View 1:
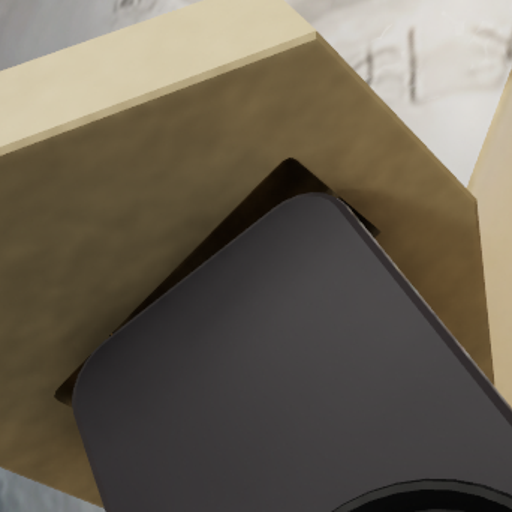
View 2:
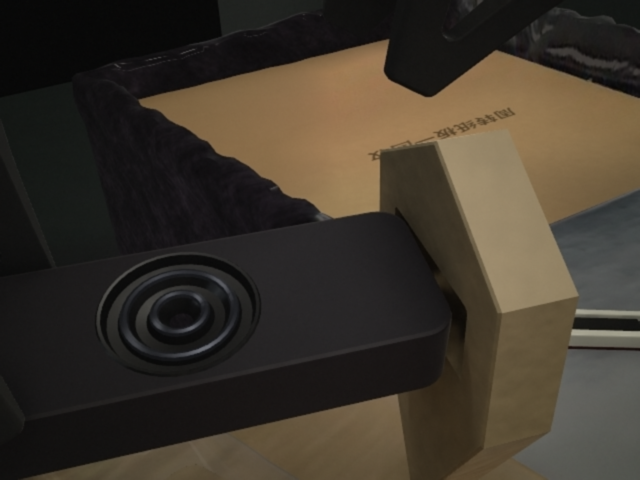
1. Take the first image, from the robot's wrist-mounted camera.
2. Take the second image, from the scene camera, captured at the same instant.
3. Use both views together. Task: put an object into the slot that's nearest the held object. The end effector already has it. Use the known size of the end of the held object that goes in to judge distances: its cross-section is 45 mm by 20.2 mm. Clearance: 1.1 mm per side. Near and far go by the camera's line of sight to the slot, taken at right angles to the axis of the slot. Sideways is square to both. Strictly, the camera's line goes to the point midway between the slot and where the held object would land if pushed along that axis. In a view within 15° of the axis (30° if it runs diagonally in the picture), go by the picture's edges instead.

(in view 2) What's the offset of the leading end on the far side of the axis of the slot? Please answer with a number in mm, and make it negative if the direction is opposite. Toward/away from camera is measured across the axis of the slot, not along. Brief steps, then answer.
View 2: leading end at (425, 288), slot at (425, 287)
View 1: leading end at (224, 308), slot at (219, 312)
Let g be the gap along the axis, d the offset away from view 2's camera, and s the offset downward in view 2
s ≈ 0.5 mm
In view 2 it looks 0.1 mm out along the axis: 0.95 g + 0.32 d = 0.1
In view 1 it looks 0.8 mm across the axis (right is positive): -0.48 d + 0.88 s = 0.8
Solving: g = 0.4 mm, d = -0.8 mm
So: -0.8

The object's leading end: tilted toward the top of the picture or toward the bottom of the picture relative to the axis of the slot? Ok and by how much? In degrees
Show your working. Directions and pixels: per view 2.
Leading end at (425, 288)
50 mm back along its center line: (234, 324)
If it were straight, that would be at (235, 329)
The difference has a component of 4.6 px toward the top of the picture
At about 4.1 px/mm, that's 4.6 / 4.1 = 1.1 mm
Its back end leans asin(1.1 / 50) = 1° that way, so its leading end points toward the bottom of the picture
So: down, 1°

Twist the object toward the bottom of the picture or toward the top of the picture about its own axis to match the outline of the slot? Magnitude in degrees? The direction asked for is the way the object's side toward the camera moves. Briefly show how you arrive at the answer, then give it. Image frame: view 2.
Across its leading end, its midline runs from (401, 240) to (453, 344)
Matched to the slot, that would run from (401, 248) to (455, 336)
So it's rolled about 8° toward the bottom of the picture
So: up, 8°

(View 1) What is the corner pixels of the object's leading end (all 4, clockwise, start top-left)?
(75, 355), (295, 183), (360, 265), (159, 421)

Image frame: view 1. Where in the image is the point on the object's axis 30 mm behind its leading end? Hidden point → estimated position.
(309, 462)

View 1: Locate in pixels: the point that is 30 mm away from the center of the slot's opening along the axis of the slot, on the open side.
(308, 465)

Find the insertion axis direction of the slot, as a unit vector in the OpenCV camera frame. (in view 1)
[-0.40, -0.53, 0.75]

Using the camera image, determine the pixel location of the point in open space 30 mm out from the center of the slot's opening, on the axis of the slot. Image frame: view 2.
(314, 310)

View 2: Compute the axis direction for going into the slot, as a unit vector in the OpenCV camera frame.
[0.96, -0.19, 0.20]

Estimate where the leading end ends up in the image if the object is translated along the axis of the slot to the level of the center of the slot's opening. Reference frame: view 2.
(427, 288)

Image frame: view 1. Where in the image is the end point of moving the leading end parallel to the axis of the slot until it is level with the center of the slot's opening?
(223, 306)
